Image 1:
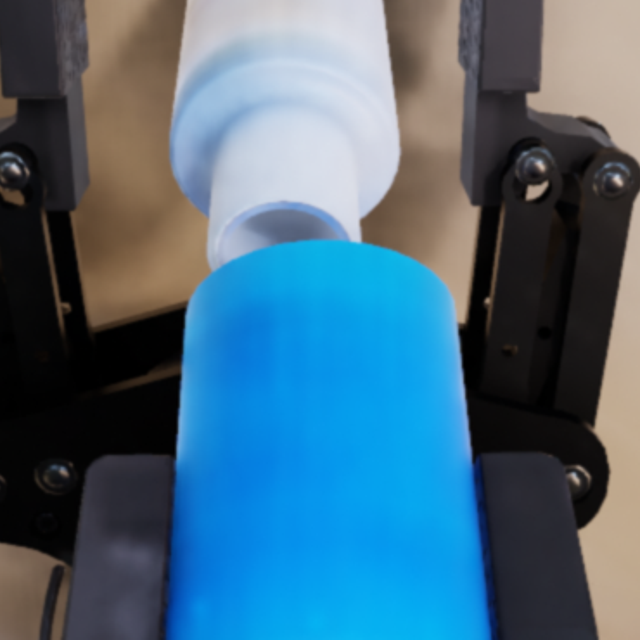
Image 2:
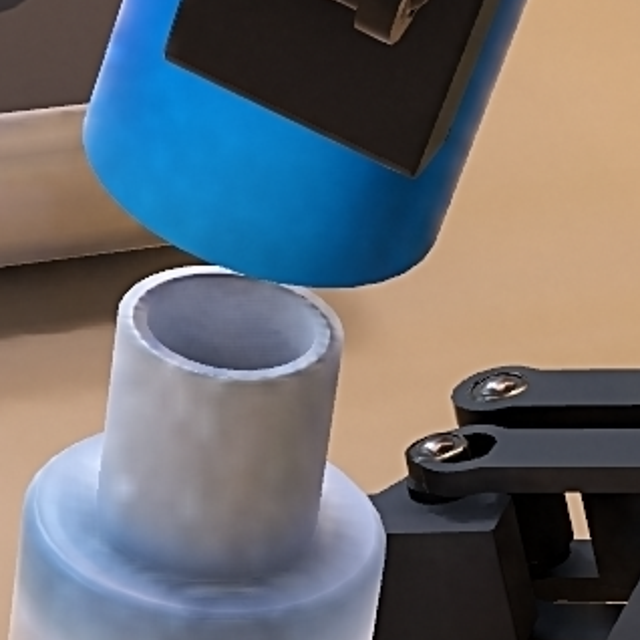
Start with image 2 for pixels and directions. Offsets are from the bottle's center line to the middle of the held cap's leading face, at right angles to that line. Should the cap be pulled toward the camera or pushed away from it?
pulled
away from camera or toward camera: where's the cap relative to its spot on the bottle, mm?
away from camera, 3 mm
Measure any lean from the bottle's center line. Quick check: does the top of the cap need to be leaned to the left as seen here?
Yes.
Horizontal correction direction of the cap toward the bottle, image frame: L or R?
L
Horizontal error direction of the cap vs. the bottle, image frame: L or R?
R
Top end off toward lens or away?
toward
